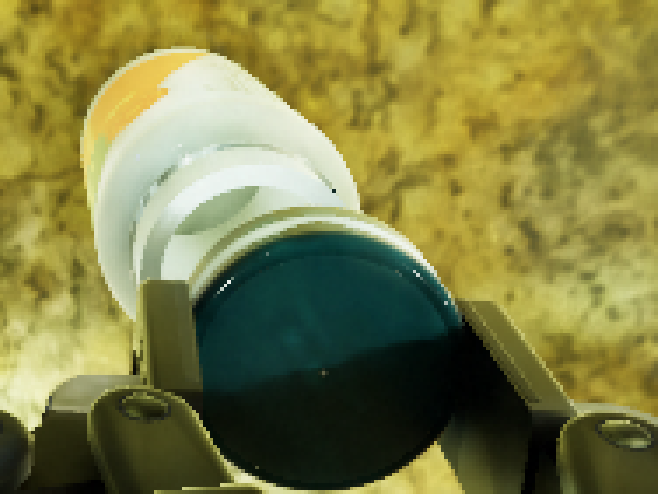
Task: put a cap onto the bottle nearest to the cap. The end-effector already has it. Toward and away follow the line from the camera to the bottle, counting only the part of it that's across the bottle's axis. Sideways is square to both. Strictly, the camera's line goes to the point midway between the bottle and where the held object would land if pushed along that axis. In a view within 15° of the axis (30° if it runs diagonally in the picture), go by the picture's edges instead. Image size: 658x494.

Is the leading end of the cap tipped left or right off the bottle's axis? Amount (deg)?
Right, 5°
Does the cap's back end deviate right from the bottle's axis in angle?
No
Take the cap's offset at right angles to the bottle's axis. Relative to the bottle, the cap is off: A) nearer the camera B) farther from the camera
B
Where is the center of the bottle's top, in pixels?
(253, 274)
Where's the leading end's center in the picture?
(308, 330)
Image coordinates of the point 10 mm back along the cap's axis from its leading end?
(318, 358)
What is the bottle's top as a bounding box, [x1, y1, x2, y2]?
[141, 166, 366, 378]
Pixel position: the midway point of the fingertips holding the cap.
(308, 344)
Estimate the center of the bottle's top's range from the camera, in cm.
18.7 cm
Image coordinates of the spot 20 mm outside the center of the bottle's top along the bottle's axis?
(277, 319)
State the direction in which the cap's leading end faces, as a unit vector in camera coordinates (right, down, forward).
[0.08, -0.29, 0.95]
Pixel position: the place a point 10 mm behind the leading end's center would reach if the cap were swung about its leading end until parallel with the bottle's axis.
(324, 356)
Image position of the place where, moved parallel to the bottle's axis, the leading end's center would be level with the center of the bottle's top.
(284, 288)
